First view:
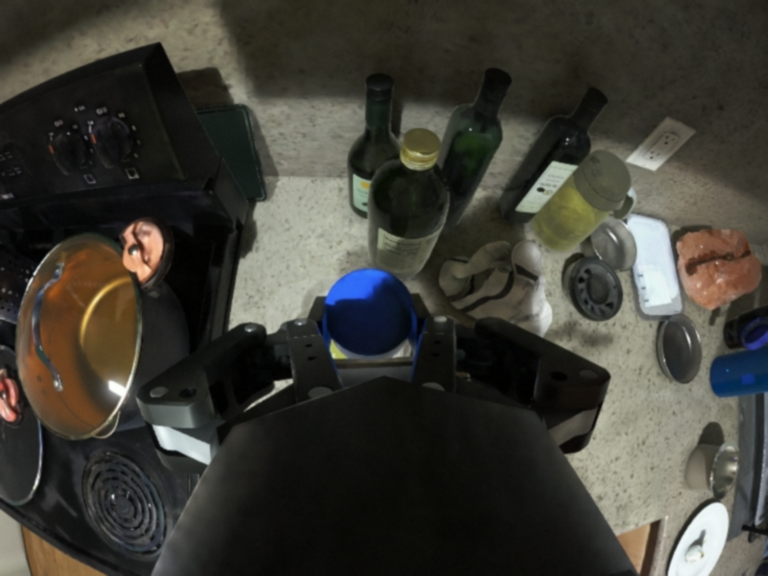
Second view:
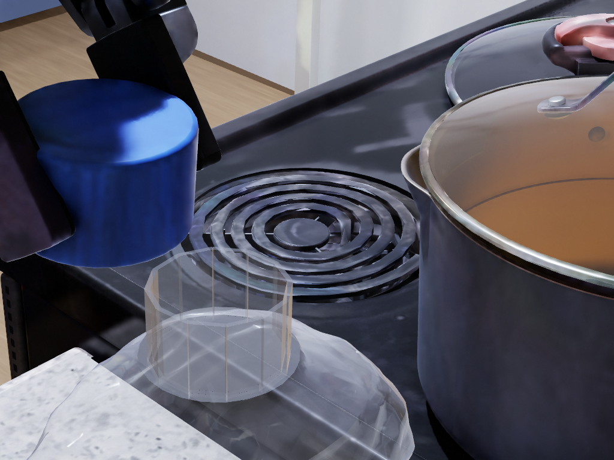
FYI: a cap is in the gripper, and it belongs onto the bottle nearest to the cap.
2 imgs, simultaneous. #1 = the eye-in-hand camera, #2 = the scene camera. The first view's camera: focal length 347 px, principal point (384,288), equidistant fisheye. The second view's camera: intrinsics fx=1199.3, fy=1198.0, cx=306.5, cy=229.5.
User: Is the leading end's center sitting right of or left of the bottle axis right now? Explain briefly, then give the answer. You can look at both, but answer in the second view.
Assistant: Leading end at (101,219), bottle at (219,284)
Gap along the axis ≈ 22.2 mm
Pushed straight on, it lands at (106,299)
Its miss has a component of 113.0 px left
Scale that way ≈ 4.15 px/mm
Offset = 113.0 / 4.15 = 27.2 mm
Answer: Left
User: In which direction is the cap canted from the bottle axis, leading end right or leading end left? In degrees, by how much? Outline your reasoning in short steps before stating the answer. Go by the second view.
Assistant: Leading end at (101,219)
20 mm back along its center line: (101,143)
If it were straight, that would be at (96,141)
The difference has a component of 5.1 px right
At about 4.57 px/mm, that's 5.1 / 4.57 = 1.1 mm
Its top leans asin(1.1 / 20) = 3° that way, so its leading end points left
Answer: Left, 3°
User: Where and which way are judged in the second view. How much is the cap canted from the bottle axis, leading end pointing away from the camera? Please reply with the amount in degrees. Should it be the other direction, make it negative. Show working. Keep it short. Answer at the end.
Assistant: If it were straight, the cap would be seen about 61° from end-on
It's seen about 58° from end-on
Its top leans 61 - 58 = 3° toward the camera, so its leading end points away from the camera
Answer: 3
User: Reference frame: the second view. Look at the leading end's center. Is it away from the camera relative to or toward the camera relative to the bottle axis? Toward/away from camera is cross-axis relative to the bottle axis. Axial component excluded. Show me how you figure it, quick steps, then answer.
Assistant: The second view: leading end at (101,219), bottle at (219,284)
The first view: leading end at (369,325), bottle at (330,307)
Let g be the gap along the axis, d the offset away from the second view's camera, and s the offset to the right in the second view
s ≈ -27.2 mm
In the second view it looks 15.3 mm out along the axis: 0.84 g + 0.54 d + 0.03 s = 15.3
In the first view it looks 15.9 mm across the axis (right is positive): -0.9 d - 0.43 s = 15.9
Solving: g = 22.2 mm, d = -4.7 mm
Answer: Toward
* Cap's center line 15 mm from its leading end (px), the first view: (369,316)
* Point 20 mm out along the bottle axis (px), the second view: (218,213)
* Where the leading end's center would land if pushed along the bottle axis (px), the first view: (369,332)
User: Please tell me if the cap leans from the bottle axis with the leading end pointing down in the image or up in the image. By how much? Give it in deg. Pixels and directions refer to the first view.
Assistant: Down, 4°
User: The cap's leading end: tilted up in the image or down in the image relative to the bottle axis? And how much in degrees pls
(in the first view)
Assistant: Down, 4°
